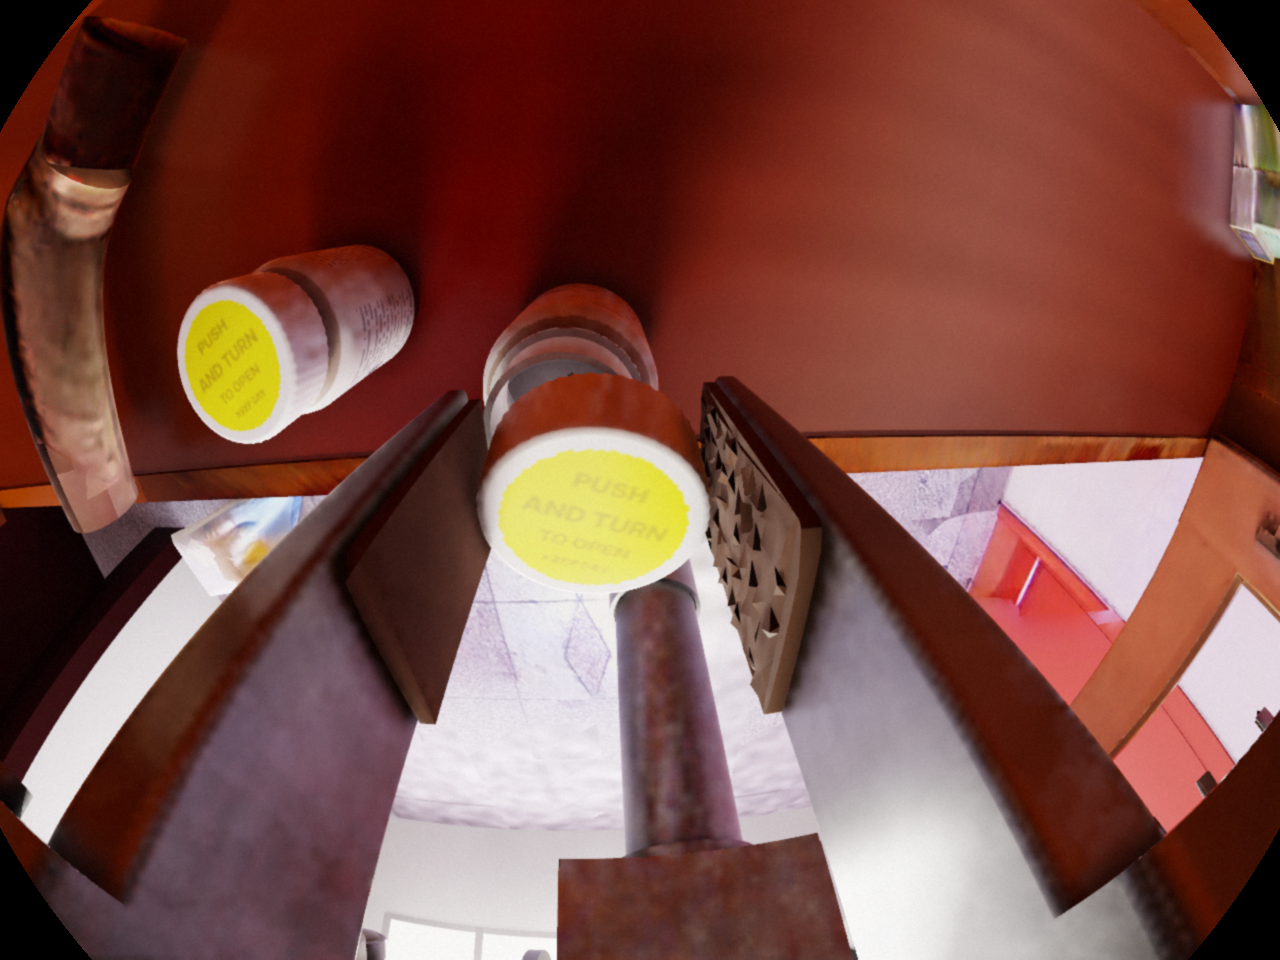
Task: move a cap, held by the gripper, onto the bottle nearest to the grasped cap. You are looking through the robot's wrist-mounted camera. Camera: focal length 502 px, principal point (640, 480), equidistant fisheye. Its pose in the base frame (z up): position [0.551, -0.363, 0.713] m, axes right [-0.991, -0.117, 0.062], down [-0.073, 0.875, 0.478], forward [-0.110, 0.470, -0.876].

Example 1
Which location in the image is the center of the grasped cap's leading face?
(594, 466)
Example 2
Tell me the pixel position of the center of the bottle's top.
(561, 429)
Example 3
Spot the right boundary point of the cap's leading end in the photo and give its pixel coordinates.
(696, 476)
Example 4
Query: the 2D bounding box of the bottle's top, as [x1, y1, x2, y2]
[484, 352, 642, 499]
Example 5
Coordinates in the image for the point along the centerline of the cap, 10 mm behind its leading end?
(593, 504)
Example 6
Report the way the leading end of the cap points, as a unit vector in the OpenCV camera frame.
[-0.06, -0.64, 0.76]
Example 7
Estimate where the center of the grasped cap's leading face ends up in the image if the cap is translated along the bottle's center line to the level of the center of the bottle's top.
(595, 443)
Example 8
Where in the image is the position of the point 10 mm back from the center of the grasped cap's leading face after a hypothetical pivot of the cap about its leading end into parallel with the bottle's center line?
(593, 494)
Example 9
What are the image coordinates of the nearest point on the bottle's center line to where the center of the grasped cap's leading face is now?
(557, 451)
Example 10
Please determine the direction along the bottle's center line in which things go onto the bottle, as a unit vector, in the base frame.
[0.00, 0.00, -1.00]
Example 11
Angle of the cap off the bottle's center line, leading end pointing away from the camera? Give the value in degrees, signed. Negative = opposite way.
-11
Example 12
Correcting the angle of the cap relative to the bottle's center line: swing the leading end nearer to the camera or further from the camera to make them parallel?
Further
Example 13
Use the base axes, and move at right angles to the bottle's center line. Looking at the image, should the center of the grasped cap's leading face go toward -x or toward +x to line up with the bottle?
+x
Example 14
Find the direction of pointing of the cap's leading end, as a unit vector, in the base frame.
[0.02, -0.20, -0.98]
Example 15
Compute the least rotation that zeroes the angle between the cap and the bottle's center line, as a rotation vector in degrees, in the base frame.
[11, 1, 0]
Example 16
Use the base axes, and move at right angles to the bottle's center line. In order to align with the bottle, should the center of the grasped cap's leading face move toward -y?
Yes
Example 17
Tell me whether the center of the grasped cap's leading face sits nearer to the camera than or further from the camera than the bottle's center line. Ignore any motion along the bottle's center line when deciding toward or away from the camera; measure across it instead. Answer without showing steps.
Further
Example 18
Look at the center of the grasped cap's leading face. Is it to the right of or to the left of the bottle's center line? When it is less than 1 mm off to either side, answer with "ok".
Right
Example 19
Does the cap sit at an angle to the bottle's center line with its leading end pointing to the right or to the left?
Left
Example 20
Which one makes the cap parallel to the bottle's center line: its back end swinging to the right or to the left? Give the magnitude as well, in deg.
2 degrees left
